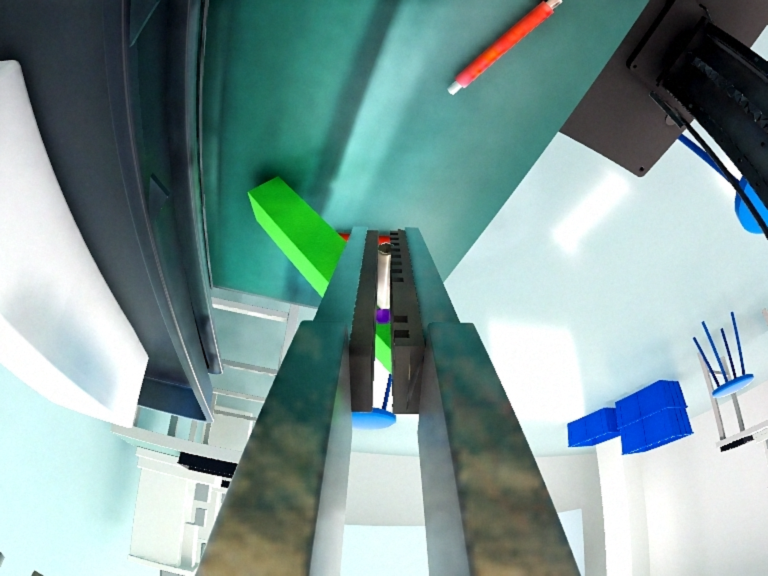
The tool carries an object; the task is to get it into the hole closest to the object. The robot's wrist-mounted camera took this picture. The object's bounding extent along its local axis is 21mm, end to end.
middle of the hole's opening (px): (382, 315)
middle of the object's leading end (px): (384, 303)
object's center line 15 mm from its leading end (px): (385, 266)
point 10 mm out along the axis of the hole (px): (383, 297)
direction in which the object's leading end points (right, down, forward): [-0.01, 0.61, 0.79]
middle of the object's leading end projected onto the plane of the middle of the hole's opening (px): (383, 329)
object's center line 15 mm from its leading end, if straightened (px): (385, 268)
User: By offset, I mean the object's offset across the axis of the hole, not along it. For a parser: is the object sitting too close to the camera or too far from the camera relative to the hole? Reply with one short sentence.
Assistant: It is too close to the camera.
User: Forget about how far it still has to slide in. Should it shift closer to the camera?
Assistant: No
